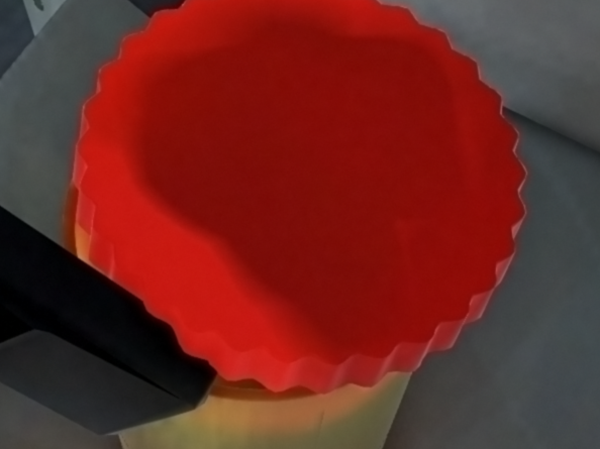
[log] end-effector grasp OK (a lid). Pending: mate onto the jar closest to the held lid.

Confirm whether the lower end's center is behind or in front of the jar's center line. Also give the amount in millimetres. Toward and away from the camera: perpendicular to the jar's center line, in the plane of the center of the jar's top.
2 mm behind

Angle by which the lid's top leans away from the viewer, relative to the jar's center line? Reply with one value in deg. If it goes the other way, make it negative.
-1

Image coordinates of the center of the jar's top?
(258, 222)

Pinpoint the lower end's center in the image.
(294, 193)

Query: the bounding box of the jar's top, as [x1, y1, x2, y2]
[62, 65, 453, 398]

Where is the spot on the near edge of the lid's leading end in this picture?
(285, 395)

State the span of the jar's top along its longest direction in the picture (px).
391

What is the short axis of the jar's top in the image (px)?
333

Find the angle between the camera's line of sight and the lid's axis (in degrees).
32

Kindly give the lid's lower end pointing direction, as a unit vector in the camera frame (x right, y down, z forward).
[-0.11, 0.50, 0.86]

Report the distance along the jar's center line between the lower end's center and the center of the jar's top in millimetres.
4 mm

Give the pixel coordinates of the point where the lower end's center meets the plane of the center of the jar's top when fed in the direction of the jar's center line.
(293, 209)
